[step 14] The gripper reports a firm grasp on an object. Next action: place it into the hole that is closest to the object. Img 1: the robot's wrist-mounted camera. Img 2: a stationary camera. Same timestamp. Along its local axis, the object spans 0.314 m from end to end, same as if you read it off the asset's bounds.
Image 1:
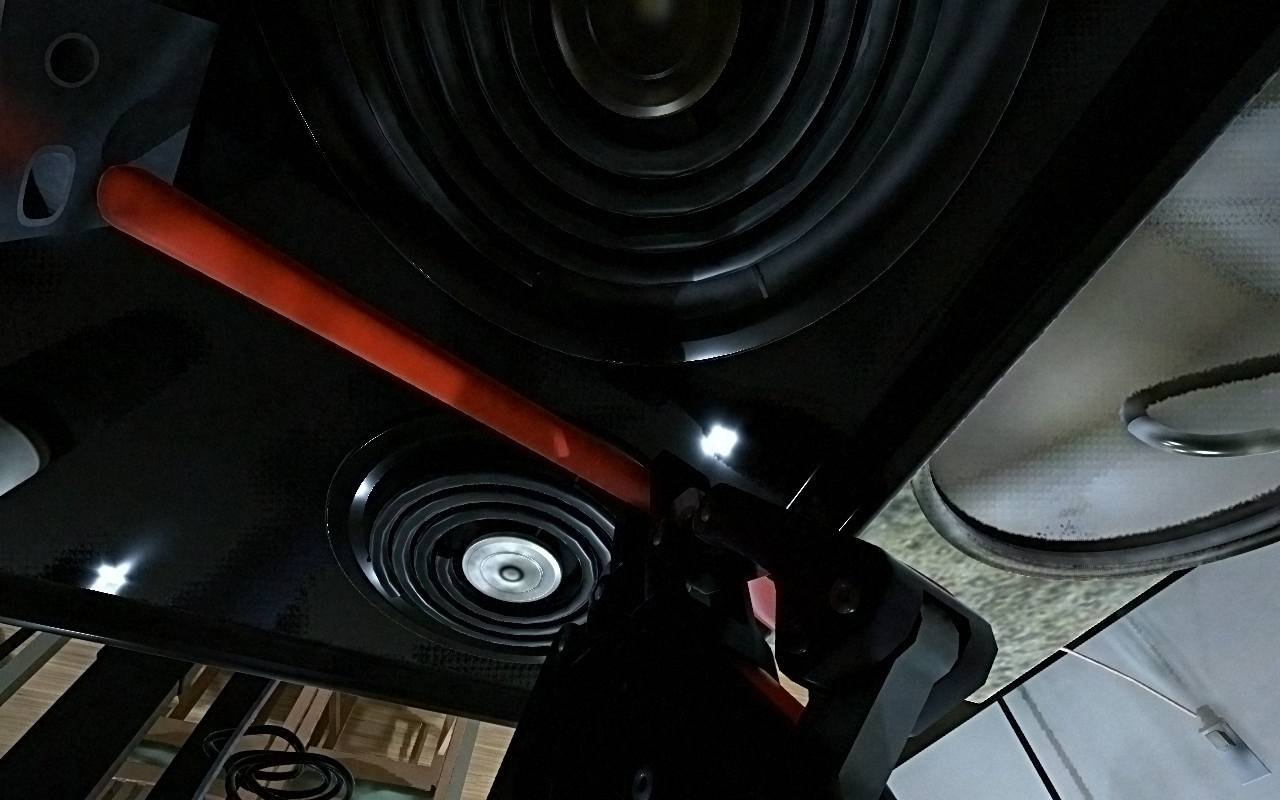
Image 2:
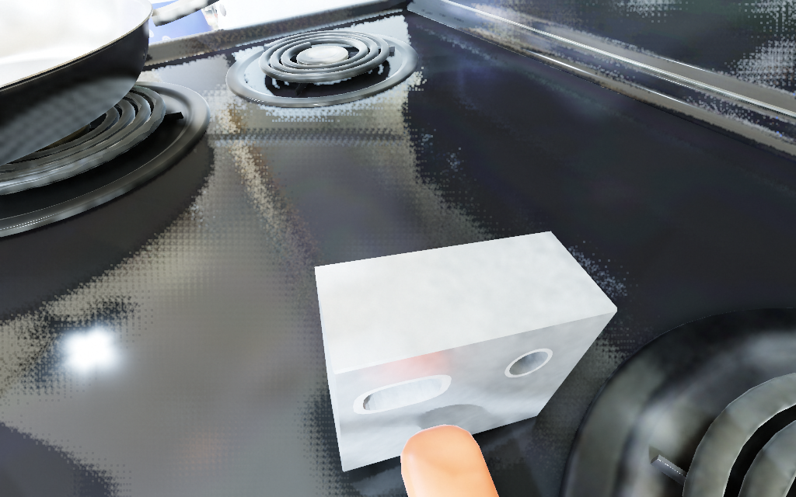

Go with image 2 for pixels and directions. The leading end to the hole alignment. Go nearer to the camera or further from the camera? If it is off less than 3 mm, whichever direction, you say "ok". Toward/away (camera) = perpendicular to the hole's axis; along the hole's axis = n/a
Nearer
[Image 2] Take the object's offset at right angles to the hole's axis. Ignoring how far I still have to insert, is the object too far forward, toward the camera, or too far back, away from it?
It's too far back.
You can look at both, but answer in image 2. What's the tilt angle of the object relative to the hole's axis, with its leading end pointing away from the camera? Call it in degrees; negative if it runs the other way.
1.3
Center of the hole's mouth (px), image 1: [47, 186]
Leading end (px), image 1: [105, 184]
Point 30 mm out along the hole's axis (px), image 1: [183, 259]
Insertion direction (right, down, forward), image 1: [-0.82, -0.50, -0.30]
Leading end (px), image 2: [430, 431]
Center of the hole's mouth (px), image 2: [403, 394]
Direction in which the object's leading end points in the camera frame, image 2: [-0.28, -0.66, 0.70]
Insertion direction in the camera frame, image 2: [-0.28, -0.67, 0.69]
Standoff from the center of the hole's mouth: 7 mm
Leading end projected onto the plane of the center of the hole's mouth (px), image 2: [421, 401]
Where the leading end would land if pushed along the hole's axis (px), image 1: [75, 167]
